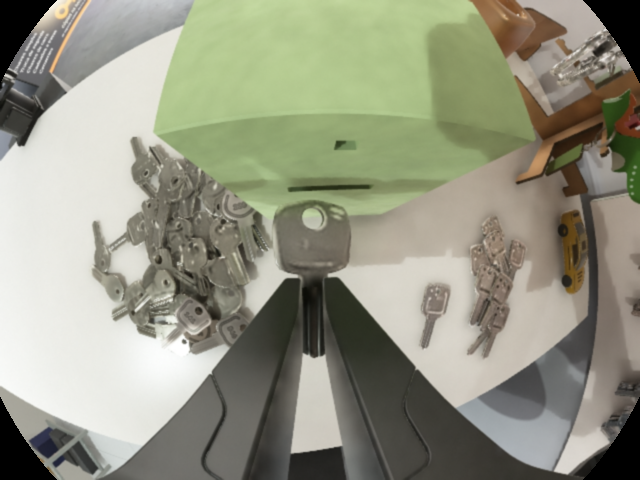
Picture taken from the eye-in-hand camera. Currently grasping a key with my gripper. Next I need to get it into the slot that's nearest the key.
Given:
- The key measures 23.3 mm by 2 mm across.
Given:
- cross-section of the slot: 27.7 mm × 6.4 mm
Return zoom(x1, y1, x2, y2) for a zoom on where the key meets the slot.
zoom(180, 130, 470, 420)
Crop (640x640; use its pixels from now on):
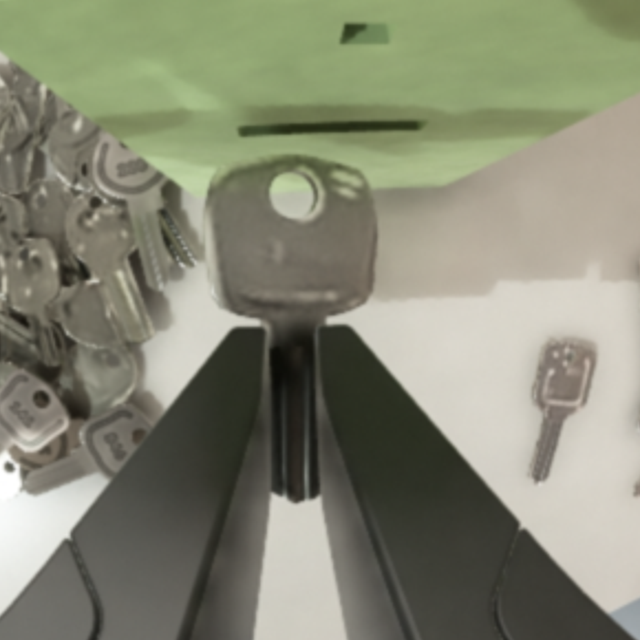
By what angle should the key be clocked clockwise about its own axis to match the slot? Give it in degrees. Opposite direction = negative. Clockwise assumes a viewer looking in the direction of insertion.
-13.4
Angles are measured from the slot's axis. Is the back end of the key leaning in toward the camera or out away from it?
toward
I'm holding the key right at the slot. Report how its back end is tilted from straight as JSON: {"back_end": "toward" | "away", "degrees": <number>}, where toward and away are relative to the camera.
{"back_end": "toward", "degrees": 2.1}
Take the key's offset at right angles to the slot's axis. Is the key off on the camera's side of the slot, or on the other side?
the camera's side
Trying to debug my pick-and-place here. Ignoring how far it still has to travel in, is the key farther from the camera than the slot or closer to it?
Closer
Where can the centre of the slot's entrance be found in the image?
(333, 127)
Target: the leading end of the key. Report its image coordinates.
(292, 154)
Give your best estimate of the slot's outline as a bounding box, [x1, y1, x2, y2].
[236, 120, 431, 136]
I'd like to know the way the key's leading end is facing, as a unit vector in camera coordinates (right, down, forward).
[-0.02, -1.00, 0.07]
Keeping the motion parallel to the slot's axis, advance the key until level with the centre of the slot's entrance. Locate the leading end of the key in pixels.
(290, 118)
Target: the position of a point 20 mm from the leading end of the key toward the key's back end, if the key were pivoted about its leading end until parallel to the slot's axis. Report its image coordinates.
(299, 306)
